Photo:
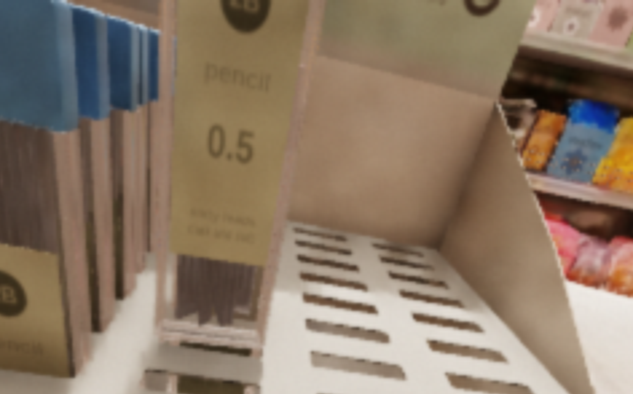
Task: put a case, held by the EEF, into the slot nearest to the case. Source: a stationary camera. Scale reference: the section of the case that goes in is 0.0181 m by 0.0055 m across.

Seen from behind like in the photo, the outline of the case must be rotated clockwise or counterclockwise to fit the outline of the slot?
clockwise

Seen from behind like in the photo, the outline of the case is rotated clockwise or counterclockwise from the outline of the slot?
counterclockwise
